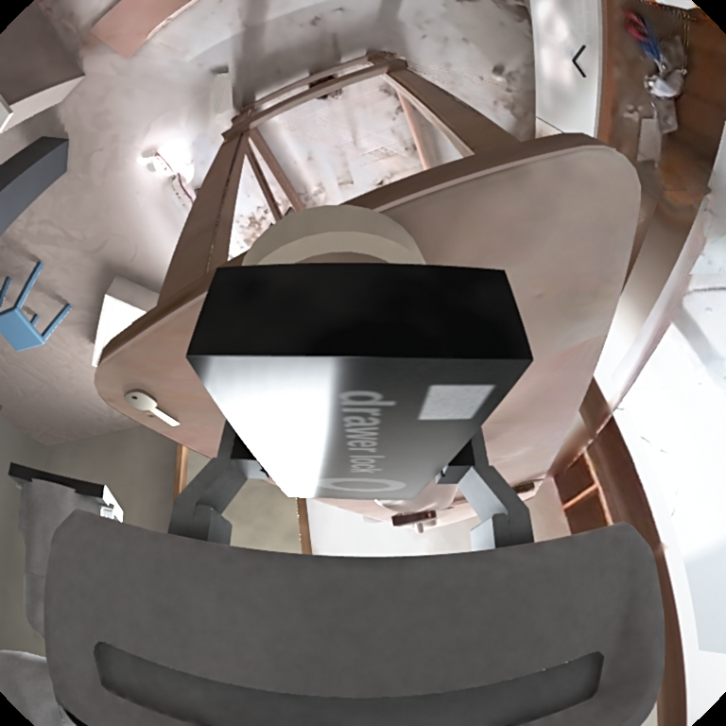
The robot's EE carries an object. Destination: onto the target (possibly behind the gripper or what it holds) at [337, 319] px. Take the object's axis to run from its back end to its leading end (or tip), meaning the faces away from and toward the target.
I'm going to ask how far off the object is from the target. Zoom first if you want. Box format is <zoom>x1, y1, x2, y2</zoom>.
<zoom>140, 60, 580, 500</zoom>
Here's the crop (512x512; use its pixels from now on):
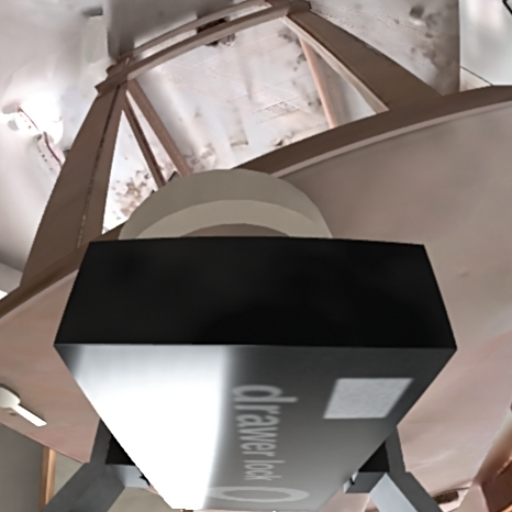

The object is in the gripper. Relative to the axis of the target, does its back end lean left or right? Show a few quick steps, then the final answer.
Leading end at (242, 417)
10 mm back along its center line: (241, 448)
If it were straight, that would be at (246, 447)
The difference has a component of 5.4 px left
At about 3.34 px/mm, that's 5.4 / 3.34 = 1.6 mm
Its back end leans asin(1.6 / 10) = 9° that way, so its leading end points right
Answer: Left

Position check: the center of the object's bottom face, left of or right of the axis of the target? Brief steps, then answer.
Leading end at (242, 417), target at (229, 302)
Gap along the axis ≈ 49.8 mm
Pushed straight on, it lands at (225, 301)
Its miss has a component of 3.7 px left
Scale that way ≈ 2.6 px/mm
Offset = 3.7 / 2.6 = 1.4 mm
Answer: Left

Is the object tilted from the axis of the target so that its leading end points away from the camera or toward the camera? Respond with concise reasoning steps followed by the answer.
If it were straight, the object would be seen about 64° from end-on
It's seen about 69° from end-on
Its back end leans 69 - 64 = 5° away from the camera, so its leading end points toward the camera
Answer: Toward

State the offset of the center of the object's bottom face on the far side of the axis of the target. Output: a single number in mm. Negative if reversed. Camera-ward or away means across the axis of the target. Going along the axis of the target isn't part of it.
-0.9
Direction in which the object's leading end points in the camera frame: [0.01, -0.86, 0.52]
